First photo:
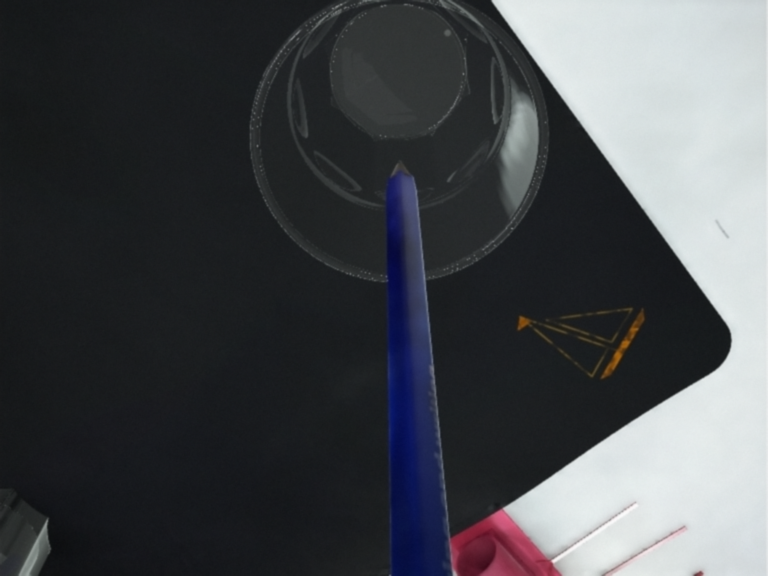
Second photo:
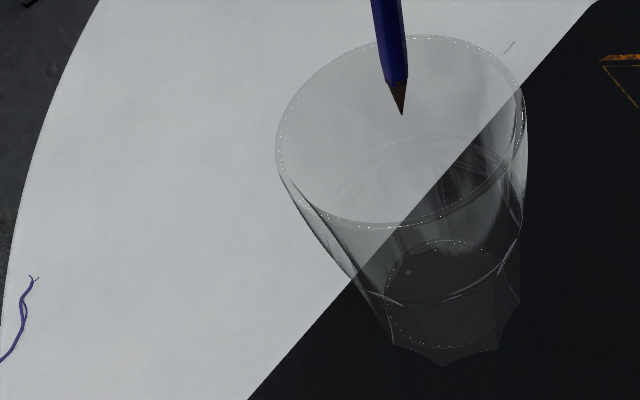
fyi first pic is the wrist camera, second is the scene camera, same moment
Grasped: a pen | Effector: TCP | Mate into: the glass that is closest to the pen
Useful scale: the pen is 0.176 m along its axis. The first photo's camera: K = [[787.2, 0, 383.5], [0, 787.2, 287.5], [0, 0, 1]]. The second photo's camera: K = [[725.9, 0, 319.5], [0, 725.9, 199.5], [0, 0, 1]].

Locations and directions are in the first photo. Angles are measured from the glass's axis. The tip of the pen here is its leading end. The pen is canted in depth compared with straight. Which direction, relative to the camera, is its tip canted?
Toward the camera
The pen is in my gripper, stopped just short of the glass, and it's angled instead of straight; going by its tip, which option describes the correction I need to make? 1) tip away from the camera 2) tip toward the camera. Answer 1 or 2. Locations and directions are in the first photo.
1
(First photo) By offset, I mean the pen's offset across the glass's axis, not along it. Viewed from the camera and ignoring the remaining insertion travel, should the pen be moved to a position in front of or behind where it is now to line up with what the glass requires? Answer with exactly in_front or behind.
in_front
